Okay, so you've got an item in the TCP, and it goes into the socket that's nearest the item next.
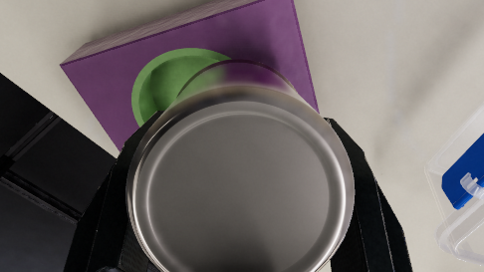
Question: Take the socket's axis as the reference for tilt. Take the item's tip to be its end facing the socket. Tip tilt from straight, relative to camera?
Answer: 23° away from the camera.
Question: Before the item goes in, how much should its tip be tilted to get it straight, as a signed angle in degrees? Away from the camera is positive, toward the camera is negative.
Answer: -23°
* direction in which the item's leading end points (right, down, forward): [-0.05, -0.20, 0.98]
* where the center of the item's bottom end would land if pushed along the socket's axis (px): (240, 100)
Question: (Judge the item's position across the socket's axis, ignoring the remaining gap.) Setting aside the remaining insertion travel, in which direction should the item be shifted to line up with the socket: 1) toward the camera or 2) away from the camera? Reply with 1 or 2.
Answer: 2
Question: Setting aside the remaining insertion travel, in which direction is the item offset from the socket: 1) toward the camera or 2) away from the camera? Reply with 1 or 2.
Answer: 1
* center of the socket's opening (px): (198, 111)
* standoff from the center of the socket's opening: 24.2 mm
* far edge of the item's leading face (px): (225, 190)
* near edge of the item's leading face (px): (252, 60)
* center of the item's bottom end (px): (238, 128)
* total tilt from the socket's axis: 23°
